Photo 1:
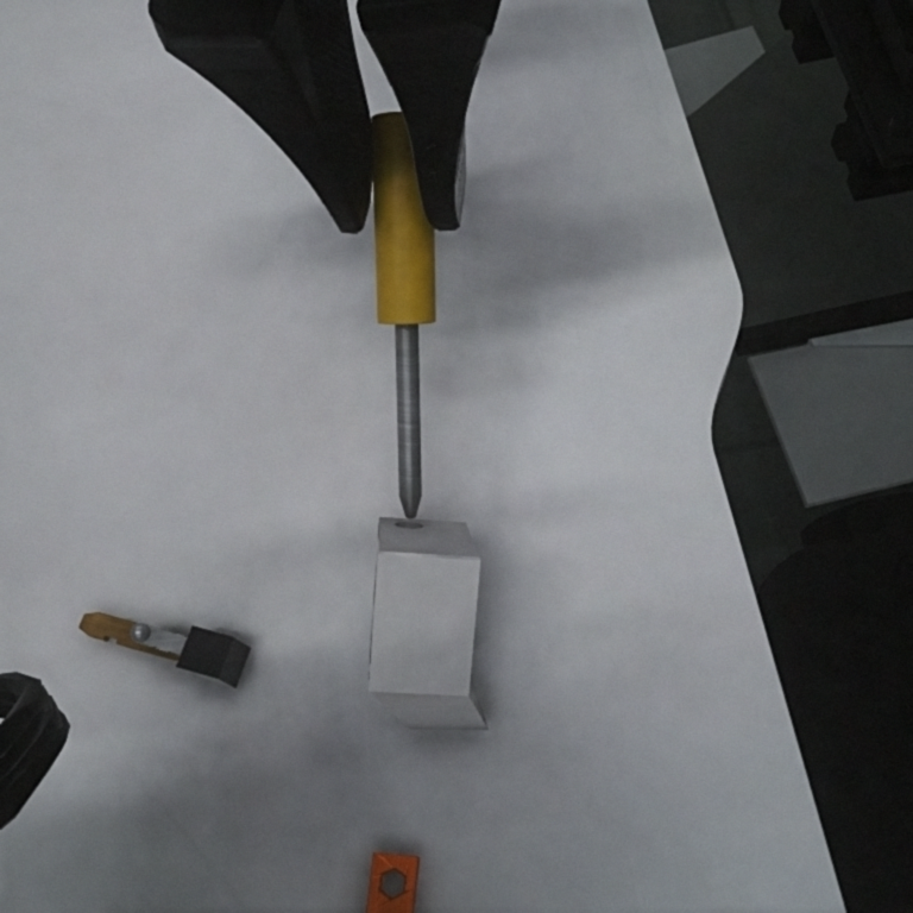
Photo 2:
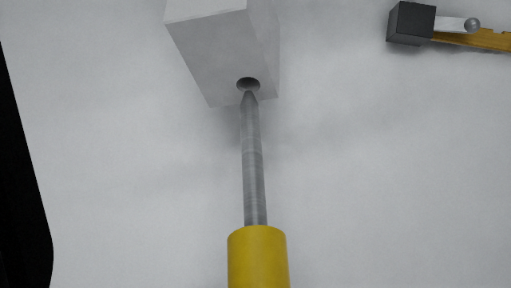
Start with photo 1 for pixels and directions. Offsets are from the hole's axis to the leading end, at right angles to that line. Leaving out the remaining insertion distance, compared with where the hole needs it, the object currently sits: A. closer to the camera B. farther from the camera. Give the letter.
B
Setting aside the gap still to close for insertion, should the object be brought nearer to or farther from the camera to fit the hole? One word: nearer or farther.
nearer
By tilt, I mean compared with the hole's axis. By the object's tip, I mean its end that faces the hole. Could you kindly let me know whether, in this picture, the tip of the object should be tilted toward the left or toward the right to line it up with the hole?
The tip should be tilted toward the left.
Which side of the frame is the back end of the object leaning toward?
Left
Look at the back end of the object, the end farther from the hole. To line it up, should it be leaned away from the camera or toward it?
Away
